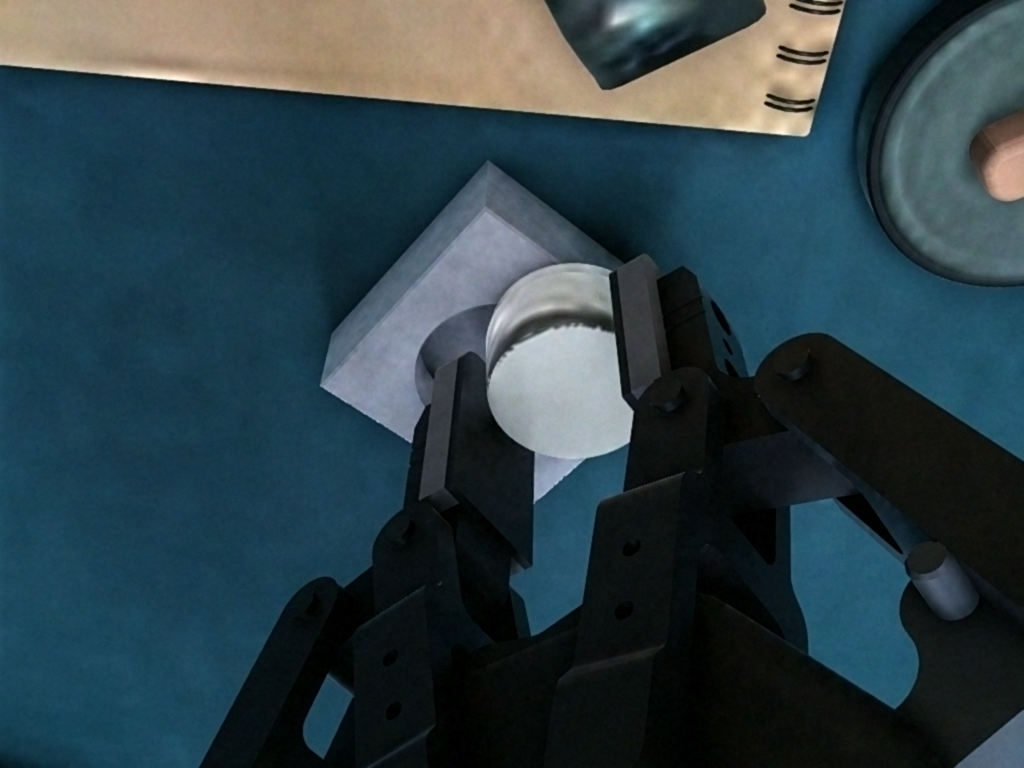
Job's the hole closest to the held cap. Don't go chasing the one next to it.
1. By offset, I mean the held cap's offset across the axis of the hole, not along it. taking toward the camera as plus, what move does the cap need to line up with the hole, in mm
-10.9 mm
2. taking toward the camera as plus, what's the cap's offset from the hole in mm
+10.9 mm
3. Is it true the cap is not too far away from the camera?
Yes
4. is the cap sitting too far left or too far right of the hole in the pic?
too far right
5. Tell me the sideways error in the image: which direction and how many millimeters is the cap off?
Right, 13.1 mm
